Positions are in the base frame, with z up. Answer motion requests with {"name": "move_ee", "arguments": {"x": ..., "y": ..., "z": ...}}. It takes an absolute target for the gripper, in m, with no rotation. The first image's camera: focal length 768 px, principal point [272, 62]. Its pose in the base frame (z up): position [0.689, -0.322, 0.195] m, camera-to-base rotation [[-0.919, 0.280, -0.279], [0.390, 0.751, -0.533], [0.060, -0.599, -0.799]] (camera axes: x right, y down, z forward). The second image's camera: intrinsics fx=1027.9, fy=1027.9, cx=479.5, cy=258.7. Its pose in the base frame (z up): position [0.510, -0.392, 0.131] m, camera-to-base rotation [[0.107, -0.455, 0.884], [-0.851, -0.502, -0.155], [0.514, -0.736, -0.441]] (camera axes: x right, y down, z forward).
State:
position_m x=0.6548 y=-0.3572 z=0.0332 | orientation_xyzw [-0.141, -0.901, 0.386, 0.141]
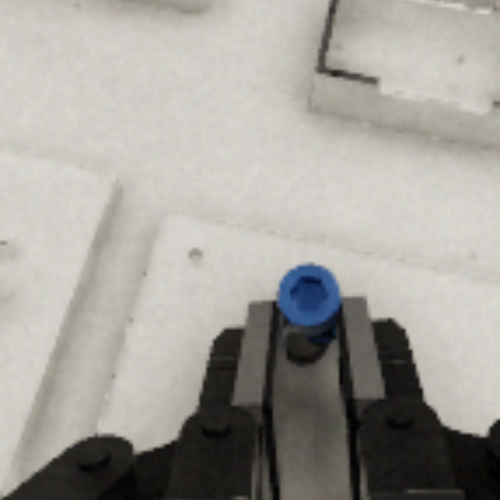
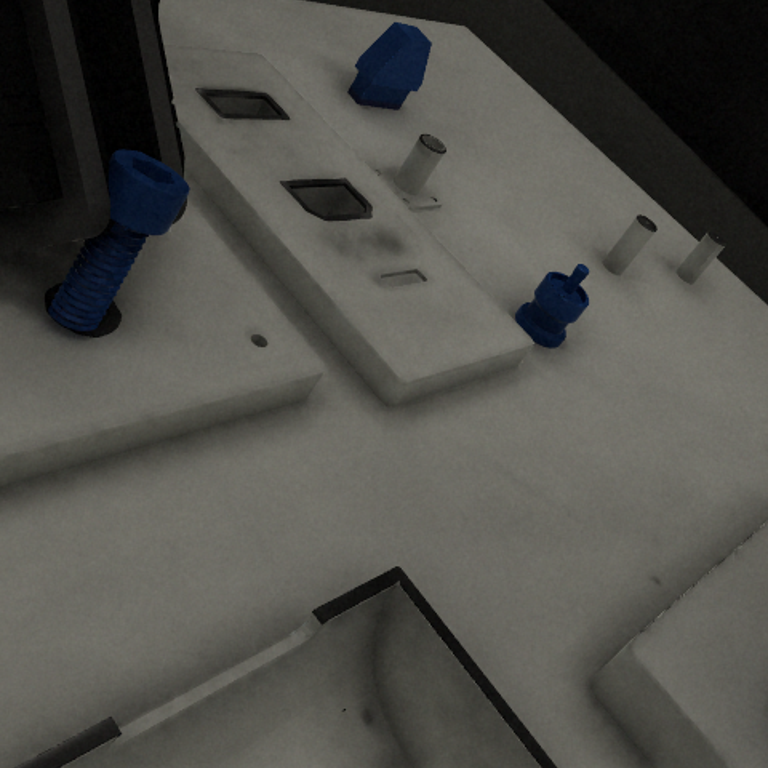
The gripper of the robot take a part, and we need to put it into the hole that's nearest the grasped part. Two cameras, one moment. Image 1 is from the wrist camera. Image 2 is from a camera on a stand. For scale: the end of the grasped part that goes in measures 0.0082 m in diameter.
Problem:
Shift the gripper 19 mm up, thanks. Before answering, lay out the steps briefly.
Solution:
Now at x=0.6548 y=-0.3572 z=0.0332
Move by x=0.0000 y=0.0000 z=0.0190
x: 0.6548 + 0.0000 = 0.6548
y: -0.3572 + 0.0000 = -0.3572
z: 0.0332 + 0.0190 = 0.0522
Answer: {"name": "move_ee", "arguments": {"x": 0.6548, "y": -0.3572, "z": 0.0522}}

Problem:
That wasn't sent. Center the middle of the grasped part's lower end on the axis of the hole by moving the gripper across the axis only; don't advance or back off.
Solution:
{"name": "move_ee", "arguments": {"x": 0.6594, "y": -0.3572, "z": 0.0332}}
